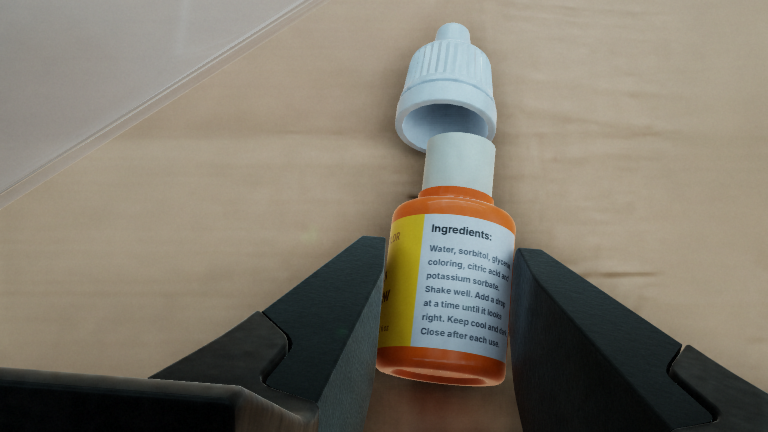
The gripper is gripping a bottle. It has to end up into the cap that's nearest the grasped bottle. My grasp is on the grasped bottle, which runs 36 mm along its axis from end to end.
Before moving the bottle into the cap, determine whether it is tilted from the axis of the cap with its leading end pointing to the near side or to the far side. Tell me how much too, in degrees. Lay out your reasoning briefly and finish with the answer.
If it were straight, the bottle would be seen about 56° from end-on
It's seen about 66° from end-on
Its rear end leans 66 - 56 = 10° to the far side, so its leading end points to the near side
Final answer: near side, 10 degrees
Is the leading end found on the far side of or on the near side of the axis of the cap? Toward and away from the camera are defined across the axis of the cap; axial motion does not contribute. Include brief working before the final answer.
Leading end at (461, 146), cap at (444, 129)
Gap along the axis ≈ 7.1 mm
Pushed straight in, it lands at (463, 110)
Its miss has a component of 20.4 px to the near side
Scale that way ≈ 3.55 px/mm
Offset = 20.4 / 3.55 = 5.7 mm
Final answer: near side
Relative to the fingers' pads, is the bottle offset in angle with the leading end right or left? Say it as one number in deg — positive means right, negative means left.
+3
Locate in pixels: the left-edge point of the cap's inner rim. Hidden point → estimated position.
(402, 126)
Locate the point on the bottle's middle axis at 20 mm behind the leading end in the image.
(449, 269)
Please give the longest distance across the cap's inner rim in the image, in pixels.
85 px
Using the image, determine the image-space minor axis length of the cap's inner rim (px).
49 px
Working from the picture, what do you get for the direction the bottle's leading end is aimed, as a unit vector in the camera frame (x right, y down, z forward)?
[0.12, -0.94, 0.31]
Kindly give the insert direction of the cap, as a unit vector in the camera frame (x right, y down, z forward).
[0.11, -0.88, 0.47]
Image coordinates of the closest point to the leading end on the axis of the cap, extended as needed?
(441, 165)
